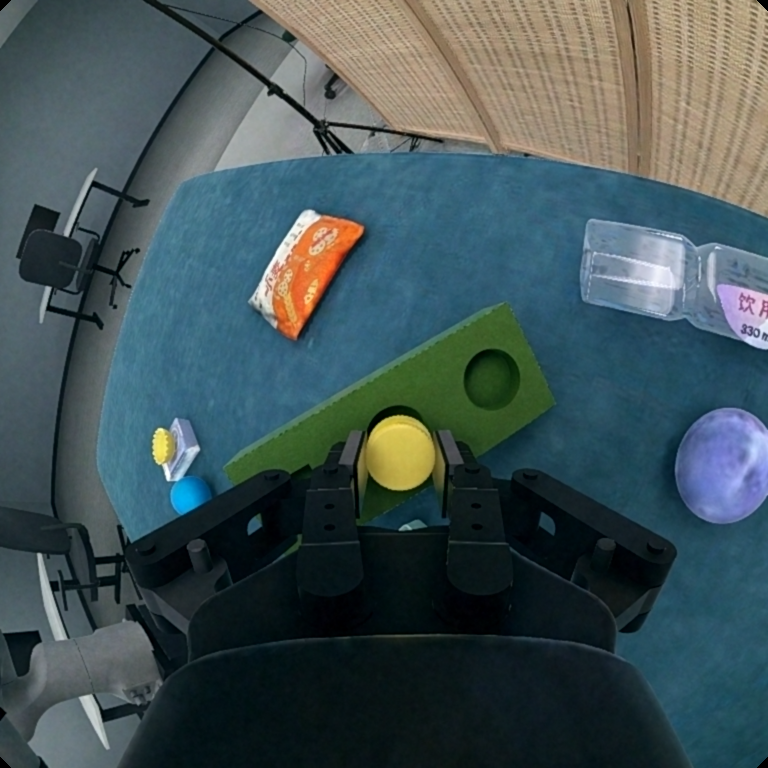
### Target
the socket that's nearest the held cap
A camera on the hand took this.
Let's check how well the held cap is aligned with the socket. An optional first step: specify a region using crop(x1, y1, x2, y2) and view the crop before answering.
crop(320, 370, 480, 530)
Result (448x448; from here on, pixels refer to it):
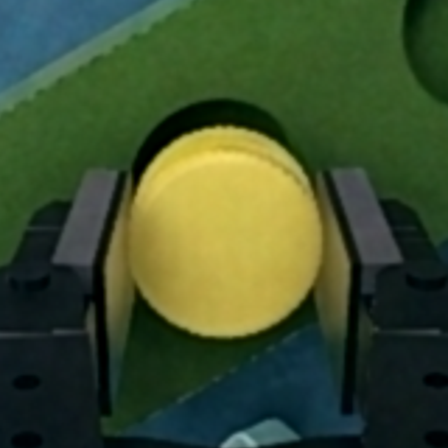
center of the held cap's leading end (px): [224, 215]
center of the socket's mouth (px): [219, 188]
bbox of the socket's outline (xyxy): [128, 98, 308, 275]
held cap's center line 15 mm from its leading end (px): [224, 239]
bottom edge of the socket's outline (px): [219, 275]
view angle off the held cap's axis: 14 degrees
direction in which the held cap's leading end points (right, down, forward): [0.04, -0.07, 1.00]
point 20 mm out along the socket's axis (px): [239, 218]
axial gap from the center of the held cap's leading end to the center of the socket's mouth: 5.1 mm
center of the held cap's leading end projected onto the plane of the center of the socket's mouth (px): [219, 208]
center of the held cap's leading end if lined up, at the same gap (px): [224, 195]

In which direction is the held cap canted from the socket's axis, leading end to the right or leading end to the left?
right

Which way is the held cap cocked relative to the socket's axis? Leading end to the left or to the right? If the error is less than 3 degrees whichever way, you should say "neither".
right

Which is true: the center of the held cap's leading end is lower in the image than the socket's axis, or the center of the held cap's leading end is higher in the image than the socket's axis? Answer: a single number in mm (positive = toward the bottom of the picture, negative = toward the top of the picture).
3.4
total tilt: 8 degrees
